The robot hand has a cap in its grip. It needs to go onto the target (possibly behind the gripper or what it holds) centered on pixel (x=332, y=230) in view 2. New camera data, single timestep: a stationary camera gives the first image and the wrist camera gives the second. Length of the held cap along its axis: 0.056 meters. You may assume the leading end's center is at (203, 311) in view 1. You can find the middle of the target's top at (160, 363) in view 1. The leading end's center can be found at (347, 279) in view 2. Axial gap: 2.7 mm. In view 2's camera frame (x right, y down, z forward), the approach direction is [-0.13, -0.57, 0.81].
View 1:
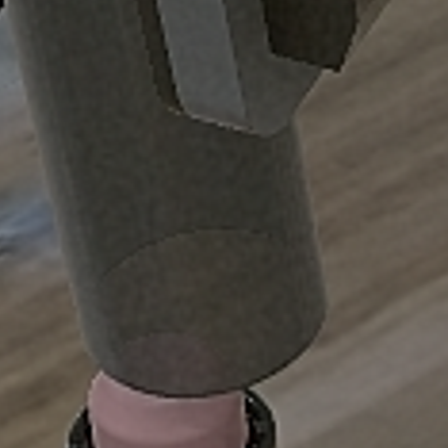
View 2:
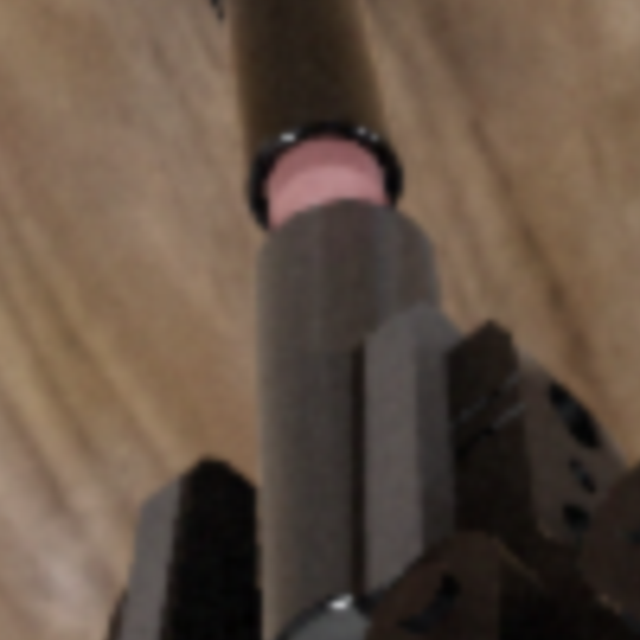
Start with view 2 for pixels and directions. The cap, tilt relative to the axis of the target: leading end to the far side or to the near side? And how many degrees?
Far side, 5°

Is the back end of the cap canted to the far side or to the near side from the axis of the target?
Near side

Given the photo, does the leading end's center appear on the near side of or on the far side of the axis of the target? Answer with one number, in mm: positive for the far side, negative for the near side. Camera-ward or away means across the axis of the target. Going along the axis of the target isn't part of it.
4.2
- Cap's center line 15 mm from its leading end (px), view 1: (173, 158)
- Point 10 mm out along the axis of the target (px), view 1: (146, 256)
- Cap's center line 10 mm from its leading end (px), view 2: (351, 338)
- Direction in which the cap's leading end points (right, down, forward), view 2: [-0.06, -0.51, 0.86]
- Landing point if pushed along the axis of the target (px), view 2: (344, 262)
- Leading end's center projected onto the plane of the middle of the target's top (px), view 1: (207, 340)

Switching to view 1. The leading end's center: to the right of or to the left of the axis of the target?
Right

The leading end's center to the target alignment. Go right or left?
Left

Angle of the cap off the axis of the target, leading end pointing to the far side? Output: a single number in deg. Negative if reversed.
5

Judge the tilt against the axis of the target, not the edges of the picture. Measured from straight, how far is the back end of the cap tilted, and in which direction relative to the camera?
5°, toward the camera
